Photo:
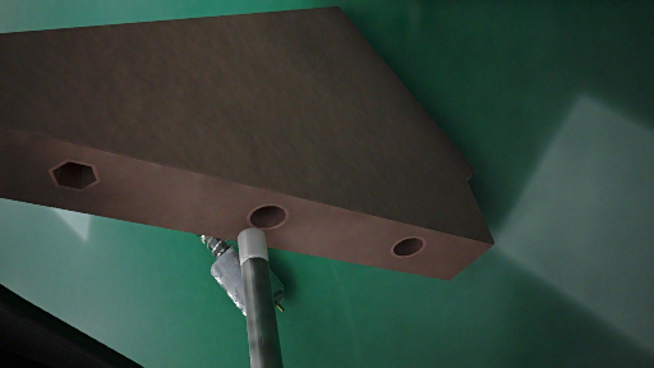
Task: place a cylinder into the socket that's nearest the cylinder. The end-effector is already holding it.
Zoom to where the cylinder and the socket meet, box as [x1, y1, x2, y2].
[150, 198, 320, 368]
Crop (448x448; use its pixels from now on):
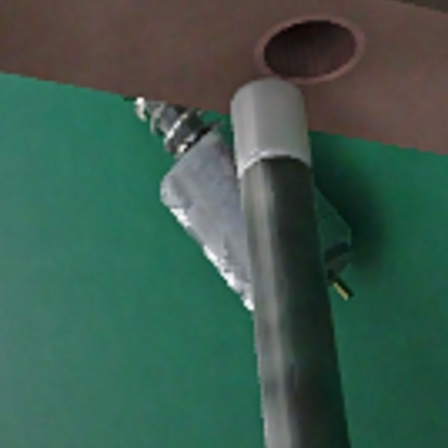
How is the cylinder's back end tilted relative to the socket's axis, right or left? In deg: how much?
left, 1°
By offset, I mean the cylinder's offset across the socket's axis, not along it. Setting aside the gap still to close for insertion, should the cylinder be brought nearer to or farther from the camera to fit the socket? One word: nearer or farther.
nearer
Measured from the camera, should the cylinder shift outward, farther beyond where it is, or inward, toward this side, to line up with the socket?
Inward
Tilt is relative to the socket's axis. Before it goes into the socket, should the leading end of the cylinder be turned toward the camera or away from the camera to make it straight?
toward
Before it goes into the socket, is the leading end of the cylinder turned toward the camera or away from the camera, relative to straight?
away
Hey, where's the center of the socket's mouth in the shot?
[310, 50]
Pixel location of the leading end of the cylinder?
[266, 97]
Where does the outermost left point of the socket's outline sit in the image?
[263, 57]
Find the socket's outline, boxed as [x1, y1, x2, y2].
[263, 20, 356, 78]
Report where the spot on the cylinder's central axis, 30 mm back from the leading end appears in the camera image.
[297, 355]
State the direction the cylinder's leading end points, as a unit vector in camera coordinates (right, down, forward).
[-0.18, -0.72, 0.68]
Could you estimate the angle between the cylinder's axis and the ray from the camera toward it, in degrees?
51°
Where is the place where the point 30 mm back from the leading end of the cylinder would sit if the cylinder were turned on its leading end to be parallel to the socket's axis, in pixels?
[304, 364]
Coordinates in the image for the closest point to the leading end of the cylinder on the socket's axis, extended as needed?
[313, 71]
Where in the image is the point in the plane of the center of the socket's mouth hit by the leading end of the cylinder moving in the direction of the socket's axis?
[263, 76]
